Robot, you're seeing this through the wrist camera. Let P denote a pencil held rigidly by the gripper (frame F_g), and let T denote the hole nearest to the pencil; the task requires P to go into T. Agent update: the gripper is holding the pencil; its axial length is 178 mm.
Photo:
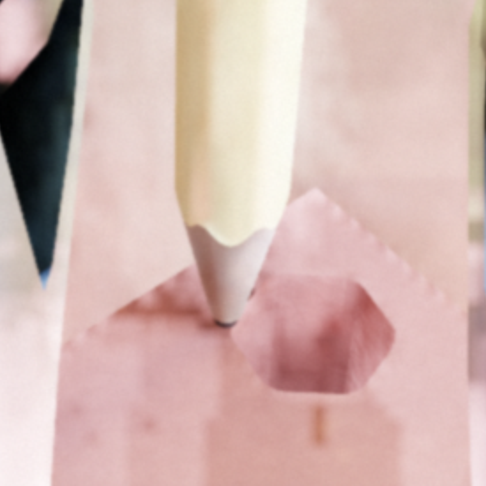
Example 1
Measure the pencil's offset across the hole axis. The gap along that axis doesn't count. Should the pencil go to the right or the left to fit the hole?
It should go to the right.
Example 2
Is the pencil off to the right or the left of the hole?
It's off to the left.
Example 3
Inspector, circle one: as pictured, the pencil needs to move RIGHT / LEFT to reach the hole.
Right
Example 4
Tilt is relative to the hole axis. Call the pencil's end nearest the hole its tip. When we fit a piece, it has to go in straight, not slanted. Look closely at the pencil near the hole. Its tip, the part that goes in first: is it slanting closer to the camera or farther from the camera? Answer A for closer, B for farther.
B
